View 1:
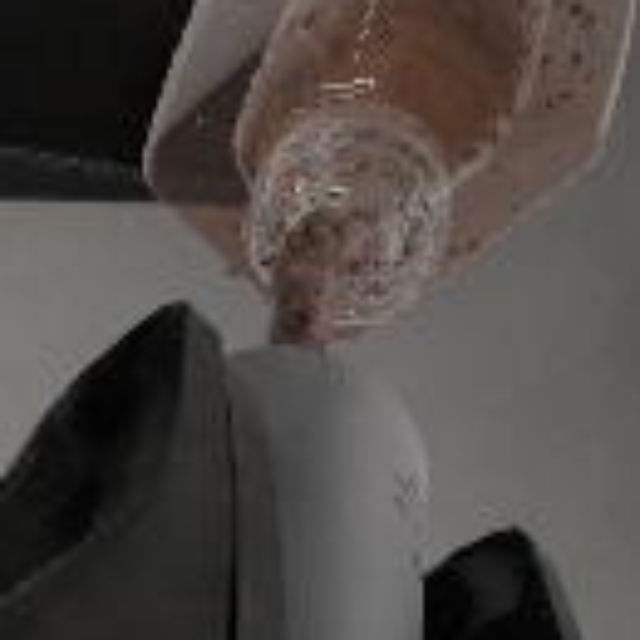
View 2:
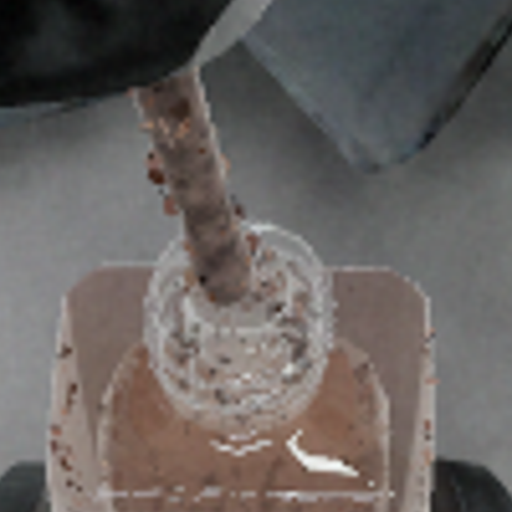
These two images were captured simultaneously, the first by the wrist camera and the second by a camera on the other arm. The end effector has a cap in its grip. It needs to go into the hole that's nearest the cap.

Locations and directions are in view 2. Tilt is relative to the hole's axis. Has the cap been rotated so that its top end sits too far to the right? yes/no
no
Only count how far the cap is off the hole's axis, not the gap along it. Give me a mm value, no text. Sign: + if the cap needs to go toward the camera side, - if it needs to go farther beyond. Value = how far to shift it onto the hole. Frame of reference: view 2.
-2
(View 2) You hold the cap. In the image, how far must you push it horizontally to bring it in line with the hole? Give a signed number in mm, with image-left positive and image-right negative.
-1 mm
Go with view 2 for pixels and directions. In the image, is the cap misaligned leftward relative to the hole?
Yes
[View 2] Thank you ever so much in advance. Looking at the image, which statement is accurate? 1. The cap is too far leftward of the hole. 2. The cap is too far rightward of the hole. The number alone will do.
1
